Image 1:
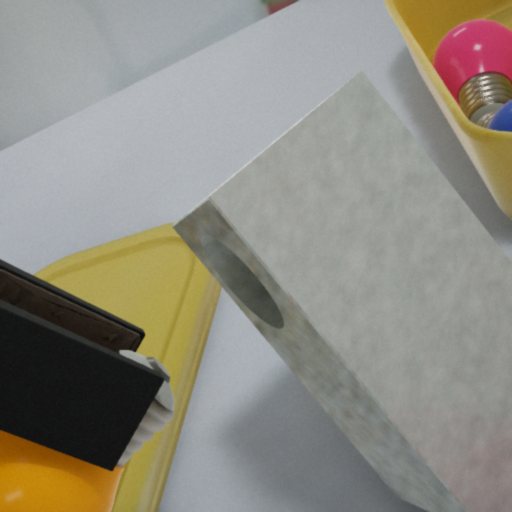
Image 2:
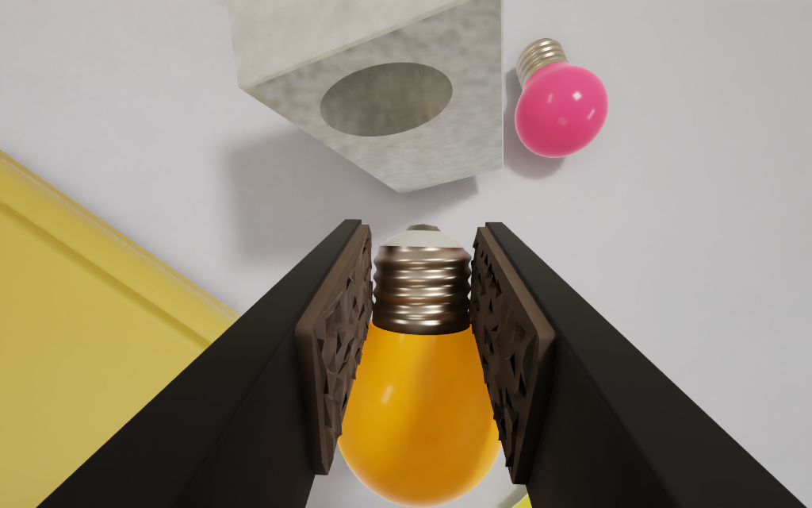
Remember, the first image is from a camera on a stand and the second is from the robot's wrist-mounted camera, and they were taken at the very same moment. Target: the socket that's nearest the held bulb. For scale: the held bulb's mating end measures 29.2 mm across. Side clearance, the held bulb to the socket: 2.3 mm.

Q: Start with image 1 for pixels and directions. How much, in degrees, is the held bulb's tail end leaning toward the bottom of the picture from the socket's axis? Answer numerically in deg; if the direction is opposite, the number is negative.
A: 1

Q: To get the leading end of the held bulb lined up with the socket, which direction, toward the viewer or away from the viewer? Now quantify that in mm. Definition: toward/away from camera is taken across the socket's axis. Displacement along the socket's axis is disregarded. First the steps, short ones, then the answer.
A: Image 1: leading end at (163, 365), socket at (241, 282)
Image 2: leading end at (423, 223), socket at (387, 106)
Let g be the gap along the axis, d the offset away from image 1's camera, and s the offset downward in image 1
s ≈ 2.8 mm
In image 1 it looks 29.8 mm out along the axis: 0.97 g + 0.23 d = 29.8
In image 2 it looks 3.8 mm across the axis (right is positive): -0.93 d + 0.37 s = 3.8
Solving: g = 31.4 mm, d = -3.0 mm
Answer: 3.0 mm away

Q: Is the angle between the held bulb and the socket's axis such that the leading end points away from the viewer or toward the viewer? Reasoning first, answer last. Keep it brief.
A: If it were straight, the held bulb would be seen about 85° from end-on
It's seen about 97° from end-on
Its tail end leans 97 - 85 = 12° away from the viewer, so its leading end points toward the viewer
Answer: Toward

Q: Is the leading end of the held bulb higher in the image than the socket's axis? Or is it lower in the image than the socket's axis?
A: Lower
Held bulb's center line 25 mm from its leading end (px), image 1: (91, 429)
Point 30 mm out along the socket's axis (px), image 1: (159, 354)
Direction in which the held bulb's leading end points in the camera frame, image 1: [0.74, -0.67, 0.05]
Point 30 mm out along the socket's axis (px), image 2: (407, 220)
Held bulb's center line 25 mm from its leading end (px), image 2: (420, 321)
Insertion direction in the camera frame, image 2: [-0.17, -0.98, 0.07]
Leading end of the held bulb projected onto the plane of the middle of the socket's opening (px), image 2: (402, 106)
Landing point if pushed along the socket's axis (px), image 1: (250, 288)
